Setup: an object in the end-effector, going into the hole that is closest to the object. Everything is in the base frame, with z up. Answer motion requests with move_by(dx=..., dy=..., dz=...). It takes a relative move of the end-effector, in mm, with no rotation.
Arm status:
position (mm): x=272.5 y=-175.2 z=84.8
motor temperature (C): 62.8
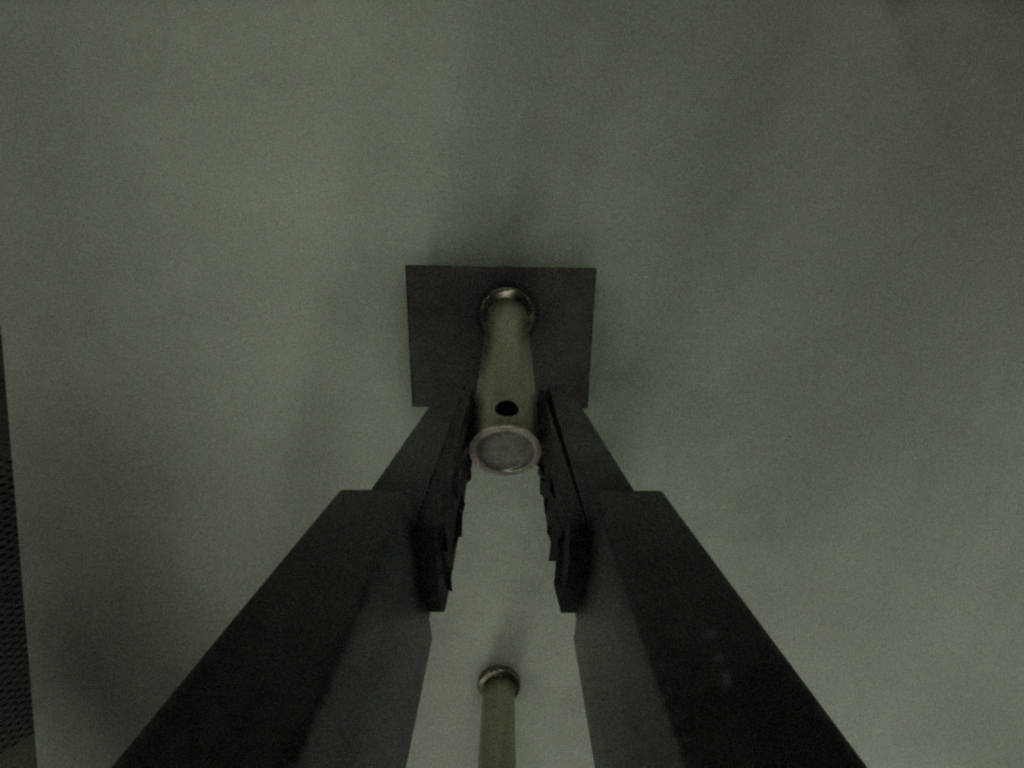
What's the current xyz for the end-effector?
x=272.5 y=-175.2 z=84.8
